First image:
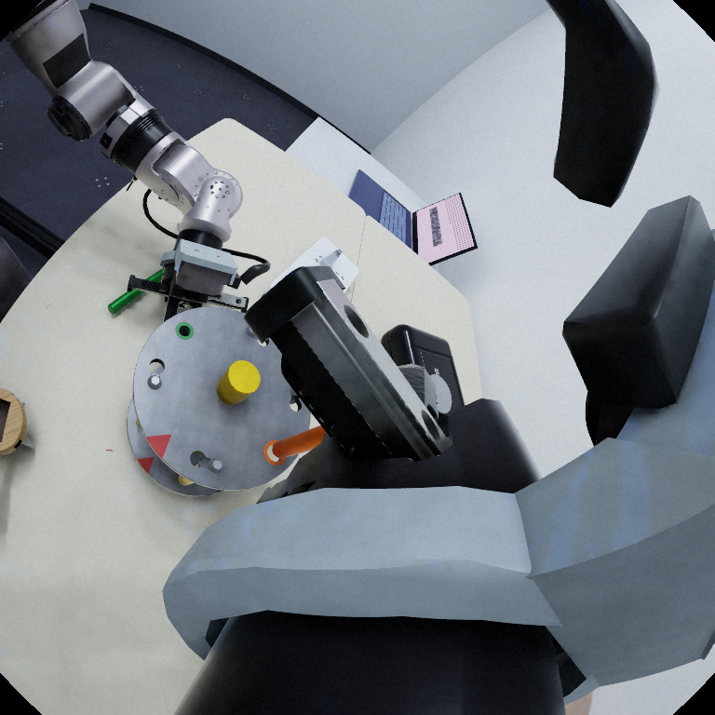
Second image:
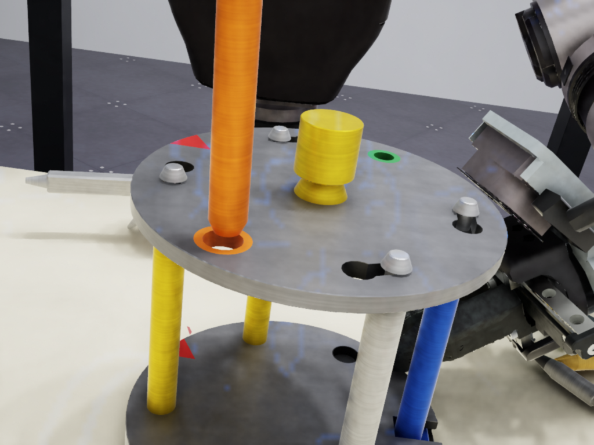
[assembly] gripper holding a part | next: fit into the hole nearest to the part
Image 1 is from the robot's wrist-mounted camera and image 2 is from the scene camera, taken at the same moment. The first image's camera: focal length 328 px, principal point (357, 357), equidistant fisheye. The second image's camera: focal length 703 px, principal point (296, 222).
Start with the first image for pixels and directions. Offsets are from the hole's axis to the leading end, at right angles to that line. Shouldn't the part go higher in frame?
No
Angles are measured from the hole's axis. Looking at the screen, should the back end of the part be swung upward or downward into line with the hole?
upward
